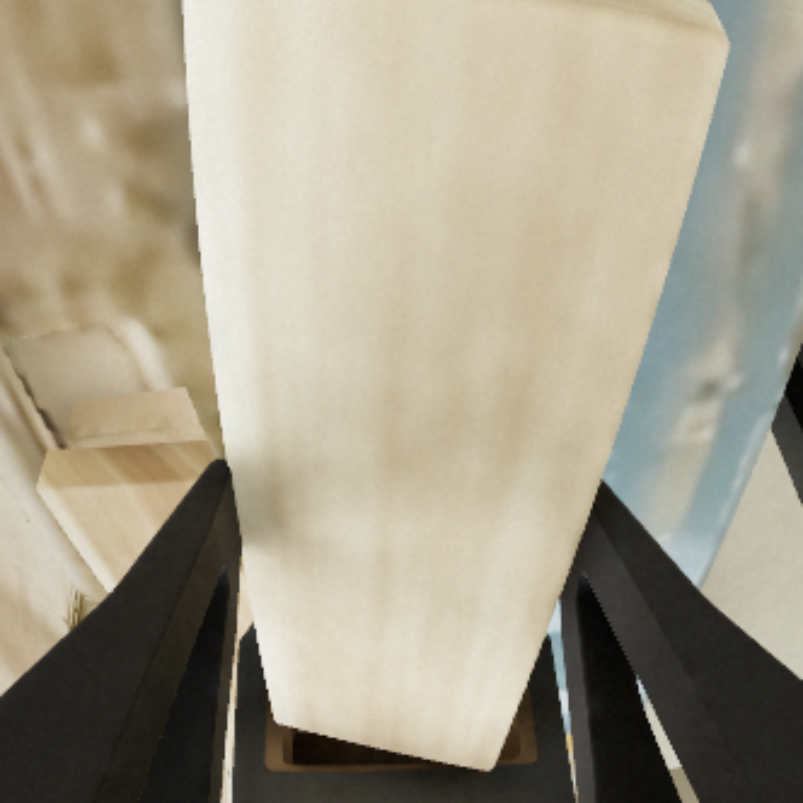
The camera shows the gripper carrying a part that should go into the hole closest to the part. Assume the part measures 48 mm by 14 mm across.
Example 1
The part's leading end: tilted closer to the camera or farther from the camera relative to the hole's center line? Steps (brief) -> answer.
Leading end at [388, 722]
50 mm back along its center line: [398, 601]
If it were straight, that would be at [397, 620]
The difference has a component of 20.1 px farther from the camera
At about 5.33 px/mm, that's 20.1 / 5.33 = 3.8 mm
Its back end leans asin(3.8 / 50) = 4° that way, so its leading end points closer to the camera
=> closer

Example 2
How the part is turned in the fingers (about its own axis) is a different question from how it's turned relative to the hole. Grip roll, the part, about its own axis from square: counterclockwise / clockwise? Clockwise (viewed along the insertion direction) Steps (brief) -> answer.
Across its leading end, its midline runs from [282, 696] to [497, 744]
Square in the fingers, that would run from [277, 719] to [498, 721]
So it's rolled about 14° clockwise
=> clockwise

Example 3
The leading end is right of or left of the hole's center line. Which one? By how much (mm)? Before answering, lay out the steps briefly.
Leading end at [388, 722], hole at [400, 727]
Gap along the axis ≈ 1.9 mm
Pushed straight in, it lands at [388, 725]
Its miss has a component of 12.6 px left
Scale that way ≈ 4.59 px/mm
Offset = 12.6 / 4.59 = 2.7 mm
=> 2.7 mm left

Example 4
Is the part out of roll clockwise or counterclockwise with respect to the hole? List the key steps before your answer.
Across its leading end, its midline runs from [282, 696] to [497, 744]
Matched to the hole, that would run from [277, 722] to [498, 718]
So it's rolled about 16° clockwise
=> clockwise

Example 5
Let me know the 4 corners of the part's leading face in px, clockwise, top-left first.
[291, 670], [502, 716], [492, 773], [272, 723]

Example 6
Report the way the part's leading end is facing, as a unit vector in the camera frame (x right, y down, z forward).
[-0.09, 0.74, 0.66]

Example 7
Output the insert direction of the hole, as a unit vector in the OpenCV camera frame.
[-0.09, 0.69, 0.72]

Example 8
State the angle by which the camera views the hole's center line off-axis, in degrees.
19
